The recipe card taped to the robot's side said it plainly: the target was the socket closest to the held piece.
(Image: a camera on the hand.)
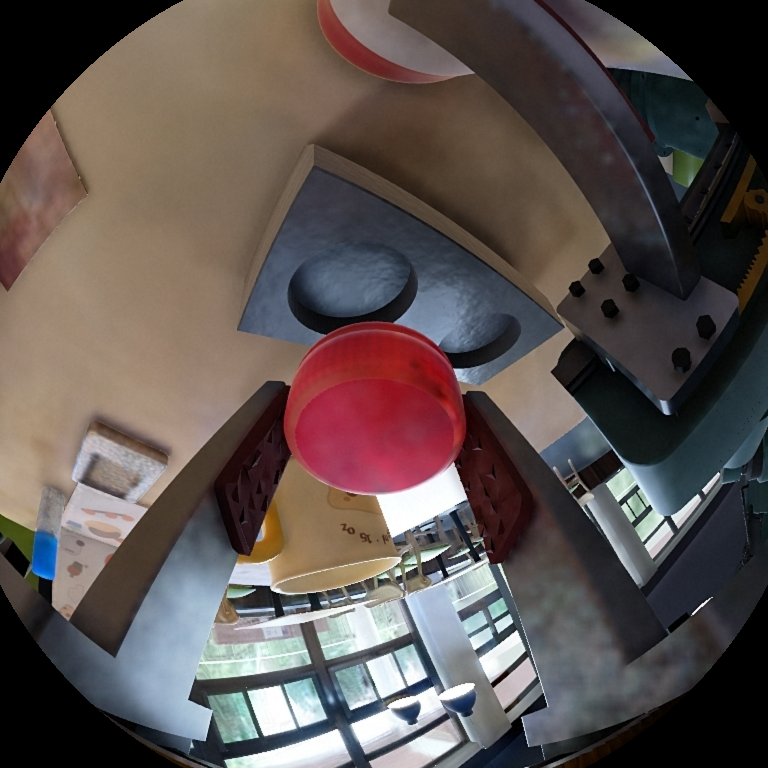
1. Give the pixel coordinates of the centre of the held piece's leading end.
(375, 397)
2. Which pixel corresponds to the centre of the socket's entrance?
(353, 295)
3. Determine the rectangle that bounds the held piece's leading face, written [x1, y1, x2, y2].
[295, 320, 456, 452]
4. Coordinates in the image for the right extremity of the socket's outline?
(418, 285)
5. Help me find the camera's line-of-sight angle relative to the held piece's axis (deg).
36°
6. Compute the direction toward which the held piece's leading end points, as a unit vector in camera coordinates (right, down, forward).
[-0.01, -0.56, 0.83]
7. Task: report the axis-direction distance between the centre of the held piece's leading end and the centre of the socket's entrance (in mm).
39 mm
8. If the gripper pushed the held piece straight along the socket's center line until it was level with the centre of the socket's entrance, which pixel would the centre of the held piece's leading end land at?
(355, 290)
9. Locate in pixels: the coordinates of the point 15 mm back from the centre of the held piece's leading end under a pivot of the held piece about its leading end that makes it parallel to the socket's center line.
(386, 453)
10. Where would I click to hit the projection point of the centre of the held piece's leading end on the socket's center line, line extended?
(373, 401)
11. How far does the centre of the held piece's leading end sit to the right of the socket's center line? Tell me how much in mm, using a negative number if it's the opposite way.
1
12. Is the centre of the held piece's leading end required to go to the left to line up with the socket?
yes
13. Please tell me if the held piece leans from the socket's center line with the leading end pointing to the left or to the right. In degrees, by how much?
right, 7°
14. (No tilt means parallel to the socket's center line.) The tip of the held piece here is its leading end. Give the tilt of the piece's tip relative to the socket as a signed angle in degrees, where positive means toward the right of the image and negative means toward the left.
+7°
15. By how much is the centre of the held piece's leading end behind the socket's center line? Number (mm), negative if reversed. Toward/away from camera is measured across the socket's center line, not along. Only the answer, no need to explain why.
-2
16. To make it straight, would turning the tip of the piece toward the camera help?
Yes
